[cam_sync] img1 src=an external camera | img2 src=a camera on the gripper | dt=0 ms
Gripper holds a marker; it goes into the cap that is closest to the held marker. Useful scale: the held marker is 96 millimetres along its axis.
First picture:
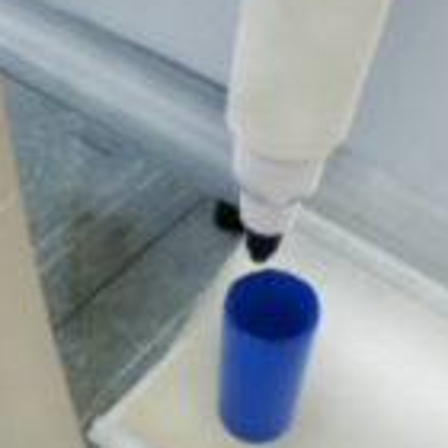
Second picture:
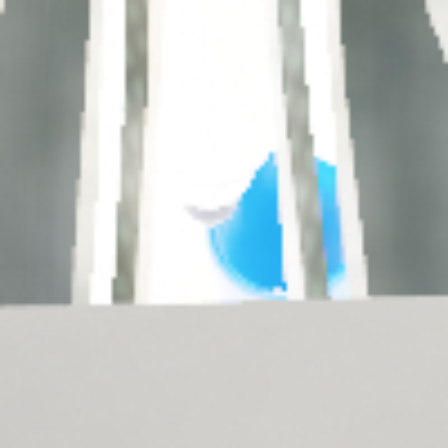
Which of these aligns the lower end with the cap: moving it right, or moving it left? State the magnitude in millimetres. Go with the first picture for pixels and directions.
2.0 mm right
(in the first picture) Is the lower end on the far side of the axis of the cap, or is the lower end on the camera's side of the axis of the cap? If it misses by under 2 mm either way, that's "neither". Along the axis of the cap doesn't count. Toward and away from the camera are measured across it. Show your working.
The first picture: lower end at (258, 259), cap at (271, 305)
The second picture: lower end at (209, 214), cap at (286, 223)
Let g be the gap along the axis, d the offset away from the first picture's camera, and s the offset to the right in the first picture
s ≈ -2.0 mm
In the first picture it looks 4.6 mm out along the axis: 0.61 g + 0.79 d + 0.02 s = 4.6
In the second picture it looks -4.8 mm across the axis (right is positive): -0.88 d + 0.48 s = -4.8
Solving: g = 2.0 mm, d = 4.4 mm
Answer: far side
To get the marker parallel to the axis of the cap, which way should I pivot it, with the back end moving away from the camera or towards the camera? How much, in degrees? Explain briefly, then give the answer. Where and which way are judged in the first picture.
Lower end at (258, 259)
30 mm back along its center line: (307, 31)
If it were straight, that would be at (295, 20)
The difference has a component of 8.6 px towards the camera
At about 6.58 px/mm, that's 8.6 / 6.58 = 1.3 mm
Its back end leans asin(1.3 / 30) = 2° that way, so its lower end points away from the camera
Answer: 2 degrees away
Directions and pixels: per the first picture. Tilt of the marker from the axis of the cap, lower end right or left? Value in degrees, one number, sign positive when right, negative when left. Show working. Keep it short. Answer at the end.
Lower end at (258, 259)
30 mm back along its center line: (307, 31)
If it were straight, that would be at (295, 20)
The difference has a component of 14.6 px right
At about 12.54 px/mm, that's 14.6 / 12.54 = 1.2 mm
Its back end leans asin(1.2 / 30) = 2° that way, so its lower end points left
Answer: -2
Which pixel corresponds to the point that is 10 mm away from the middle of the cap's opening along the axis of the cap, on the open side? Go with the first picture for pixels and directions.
(280, 242)
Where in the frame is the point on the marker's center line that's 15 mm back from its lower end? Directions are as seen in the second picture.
(207, 114)
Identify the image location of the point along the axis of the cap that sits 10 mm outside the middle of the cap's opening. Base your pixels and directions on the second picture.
(279, 161)
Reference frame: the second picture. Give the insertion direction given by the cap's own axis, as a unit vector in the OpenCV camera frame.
[0.07, 0.53, 0.85]
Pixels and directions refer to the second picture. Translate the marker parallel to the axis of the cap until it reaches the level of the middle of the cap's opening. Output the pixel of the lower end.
(211, 226)
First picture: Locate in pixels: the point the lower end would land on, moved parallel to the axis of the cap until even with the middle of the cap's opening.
(257, 271)
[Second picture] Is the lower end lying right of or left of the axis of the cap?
left
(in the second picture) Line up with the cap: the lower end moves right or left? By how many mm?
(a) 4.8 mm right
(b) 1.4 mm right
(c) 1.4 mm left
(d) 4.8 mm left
a
